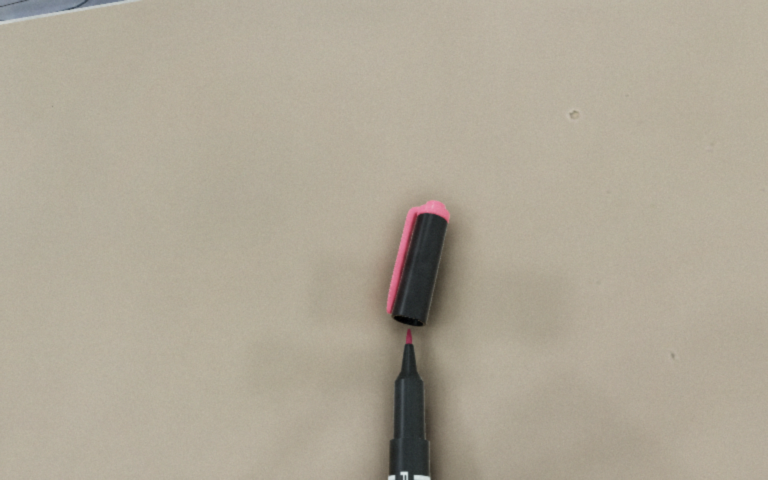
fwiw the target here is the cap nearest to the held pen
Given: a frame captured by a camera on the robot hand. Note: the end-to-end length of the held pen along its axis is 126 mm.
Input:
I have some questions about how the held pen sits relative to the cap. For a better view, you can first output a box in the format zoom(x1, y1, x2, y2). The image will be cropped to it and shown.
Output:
zoom(350, 290, 480, 420)
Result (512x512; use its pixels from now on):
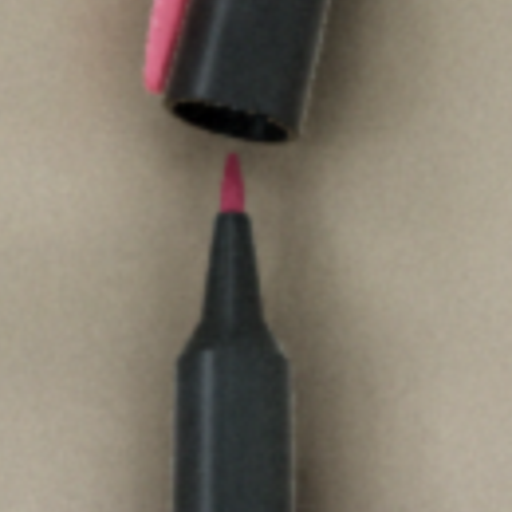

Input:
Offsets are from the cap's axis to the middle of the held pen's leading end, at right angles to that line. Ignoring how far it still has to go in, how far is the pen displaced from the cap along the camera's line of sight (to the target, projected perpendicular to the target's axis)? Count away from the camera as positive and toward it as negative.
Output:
+2.0 mm

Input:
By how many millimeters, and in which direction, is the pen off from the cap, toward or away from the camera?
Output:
2.0 mm away from the camera

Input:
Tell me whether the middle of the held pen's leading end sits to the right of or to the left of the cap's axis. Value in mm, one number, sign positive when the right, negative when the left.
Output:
0.7

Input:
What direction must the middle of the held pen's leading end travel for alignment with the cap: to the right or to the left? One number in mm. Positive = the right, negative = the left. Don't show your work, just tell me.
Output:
-0.7

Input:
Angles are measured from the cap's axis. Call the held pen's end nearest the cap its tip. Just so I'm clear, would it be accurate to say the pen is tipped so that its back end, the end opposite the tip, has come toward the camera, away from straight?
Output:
Yes

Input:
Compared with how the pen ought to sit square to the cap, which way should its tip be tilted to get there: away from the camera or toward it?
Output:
Toward it

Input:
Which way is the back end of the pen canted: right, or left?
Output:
It's canted right.

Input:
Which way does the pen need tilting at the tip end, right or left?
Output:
Right
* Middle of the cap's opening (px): (230, 122)
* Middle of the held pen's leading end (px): (232, 152)
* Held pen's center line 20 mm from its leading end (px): (232, 425)
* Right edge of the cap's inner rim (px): (287, 136)
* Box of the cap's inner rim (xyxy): [173, 102, 287, 141]
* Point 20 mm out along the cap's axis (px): (165, 394)
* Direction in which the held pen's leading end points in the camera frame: [0.03, -0.85, 0.52]
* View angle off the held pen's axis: 68.5°
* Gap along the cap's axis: 1.7 mm
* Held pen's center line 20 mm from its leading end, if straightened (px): (168, 424)
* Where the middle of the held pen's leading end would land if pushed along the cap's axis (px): (237, 130)
